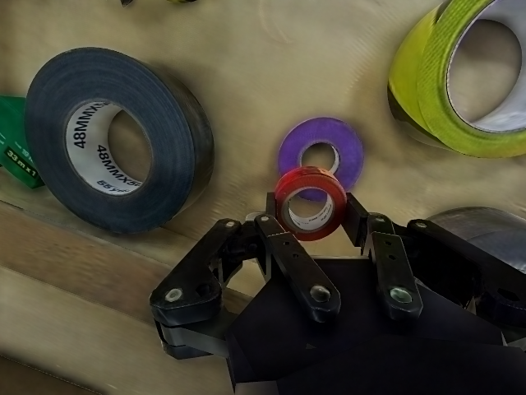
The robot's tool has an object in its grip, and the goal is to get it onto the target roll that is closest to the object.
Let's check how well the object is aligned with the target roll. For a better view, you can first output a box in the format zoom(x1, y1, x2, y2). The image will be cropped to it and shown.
zoom(200, 70, 400, 270)
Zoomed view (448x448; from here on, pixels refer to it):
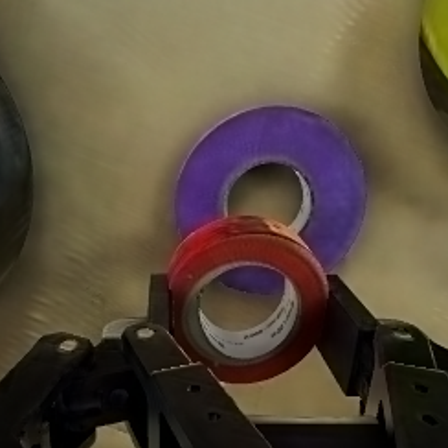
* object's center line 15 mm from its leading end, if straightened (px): (241, 305)

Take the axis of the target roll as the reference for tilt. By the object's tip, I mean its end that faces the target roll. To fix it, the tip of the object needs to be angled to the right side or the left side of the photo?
It needs to be angled to the right side.

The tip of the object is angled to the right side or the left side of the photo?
It is angled to the left side.
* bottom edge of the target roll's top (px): (262, 295)
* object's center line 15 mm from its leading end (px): (246, 311)

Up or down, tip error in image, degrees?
Up 7°

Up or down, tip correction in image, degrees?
Down 7°
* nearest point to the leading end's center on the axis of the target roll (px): (282, 227)
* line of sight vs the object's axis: 28°
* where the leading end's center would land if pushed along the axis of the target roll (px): (234, 258)
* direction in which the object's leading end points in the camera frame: [0.02, -0.43, 0.90]
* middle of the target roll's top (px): (269, 206)
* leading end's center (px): (238, 289)

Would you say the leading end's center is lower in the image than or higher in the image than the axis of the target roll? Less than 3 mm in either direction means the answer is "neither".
lower

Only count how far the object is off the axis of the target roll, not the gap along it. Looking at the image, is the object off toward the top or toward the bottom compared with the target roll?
It's off toward the bottom of the image.

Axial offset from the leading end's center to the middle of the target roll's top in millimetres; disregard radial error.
Hard to tell from nearly end-on: roughly 30 to 51 mm. A side view would help.
